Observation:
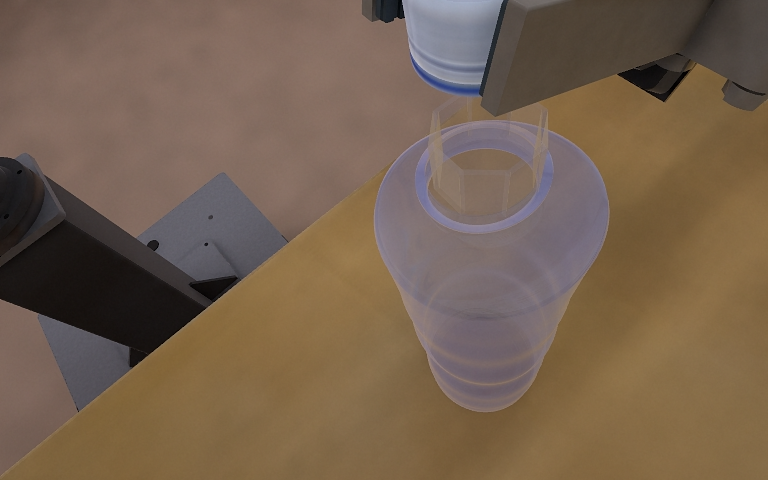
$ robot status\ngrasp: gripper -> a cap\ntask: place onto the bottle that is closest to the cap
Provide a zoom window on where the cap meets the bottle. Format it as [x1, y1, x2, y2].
[360, 0, 680, 320]
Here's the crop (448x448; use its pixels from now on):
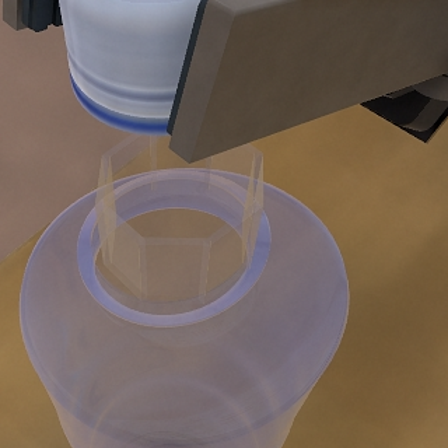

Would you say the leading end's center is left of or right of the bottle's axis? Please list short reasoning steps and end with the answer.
Leading end at (170, 62), bottle at (179, 179)
Gap along the axis ≈ 6.9 mm
Pushed straight on, it lands at (169, 94)
Its miss has a component of 11.1 px left
Scale that way ≈ 5.99 px/mm
Offset = 11.1 / 5.99 = 1.9 mm
Final answer: left

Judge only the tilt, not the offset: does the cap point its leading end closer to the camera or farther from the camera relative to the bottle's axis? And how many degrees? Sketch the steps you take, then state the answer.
Leading end at (170, 62)
10 mm back along its center line: (169, 8)
If it were straight, that would be at (170, 7)
The difference has a component of 0.4 px closer to the camera
At about 4.19 px/mm, that's 0.4 / 4.19 = 0.1 mm
Its tail end leans asin(0.1 / 10) = 1° that way, so its leading end points farther from the camera
Final answer: farther, 1 degree

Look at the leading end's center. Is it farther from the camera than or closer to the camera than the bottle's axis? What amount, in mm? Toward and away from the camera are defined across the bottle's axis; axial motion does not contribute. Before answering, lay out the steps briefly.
Leading end at (170, 62), bottle at (179, 179)
Gap along the axis ≈ 6.9 mm
Pushed straight on, it lands at (169, 94)
Its miss has a component of 85.1 px farther from the camera
Scale that way ≈ 4.33 px/mm
Offset = 85.1 / 4.33 = 19.7 mm
Final answer: farther, 19.7 mm
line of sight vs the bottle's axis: 41 degrees
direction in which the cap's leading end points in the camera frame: [0.19, 0.45, 0.87]
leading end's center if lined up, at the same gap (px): (180, 149)
